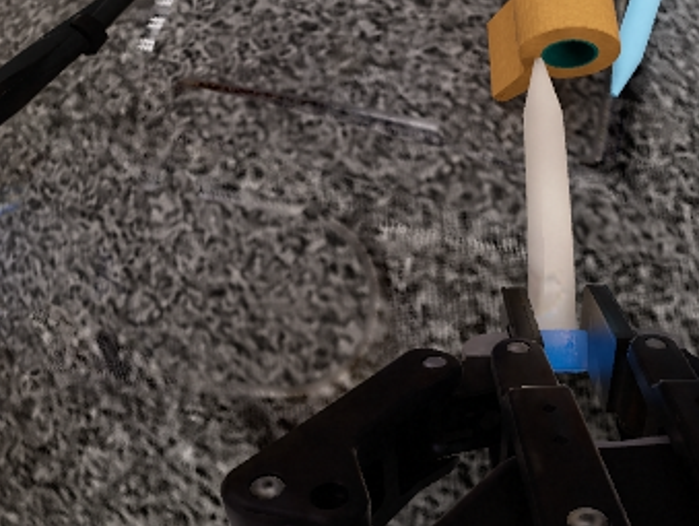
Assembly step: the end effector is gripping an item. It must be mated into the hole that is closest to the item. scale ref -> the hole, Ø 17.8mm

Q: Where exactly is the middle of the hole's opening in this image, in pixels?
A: x=569, y=54

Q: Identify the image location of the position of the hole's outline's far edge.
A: x=570, y=66

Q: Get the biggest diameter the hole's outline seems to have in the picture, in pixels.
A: 51 px

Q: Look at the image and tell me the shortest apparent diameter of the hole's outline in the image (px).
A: 25 px

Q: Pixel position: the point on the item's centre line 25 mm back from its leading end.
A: x=543, y=122

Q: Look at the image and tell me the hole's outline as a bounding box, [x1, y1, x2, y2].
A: [544, 41, 595, 66]

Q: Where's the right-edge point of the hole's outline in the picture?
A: x=595, y=52

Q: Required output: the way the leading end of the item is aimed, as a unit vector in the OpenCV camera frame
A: [0.02, -0.97, 0.25]

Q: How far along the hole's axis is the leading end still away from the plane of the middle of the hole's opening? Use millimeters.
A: 2 mm

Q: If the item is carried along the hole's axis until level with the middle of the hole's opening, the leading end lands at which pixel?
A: x=538, y=56

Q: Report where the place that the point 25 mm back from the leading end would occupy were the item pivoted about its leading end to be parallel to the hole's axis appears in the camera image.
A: x=544, y=125

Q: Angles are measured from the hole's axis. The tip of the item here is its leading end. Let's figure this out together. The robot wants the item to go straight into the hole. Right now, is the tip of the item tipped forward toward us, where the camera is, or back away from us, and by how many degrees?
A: Back away from us, 5 degrees.

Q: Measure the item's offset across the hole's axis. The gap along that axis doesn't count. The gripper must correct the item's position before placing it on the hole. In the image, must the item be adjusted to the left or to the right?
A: To the right

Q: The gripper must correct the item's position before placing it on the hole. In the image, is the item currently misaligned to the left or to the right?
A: To the left

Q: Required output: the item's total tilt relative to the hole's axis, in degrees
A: 5°
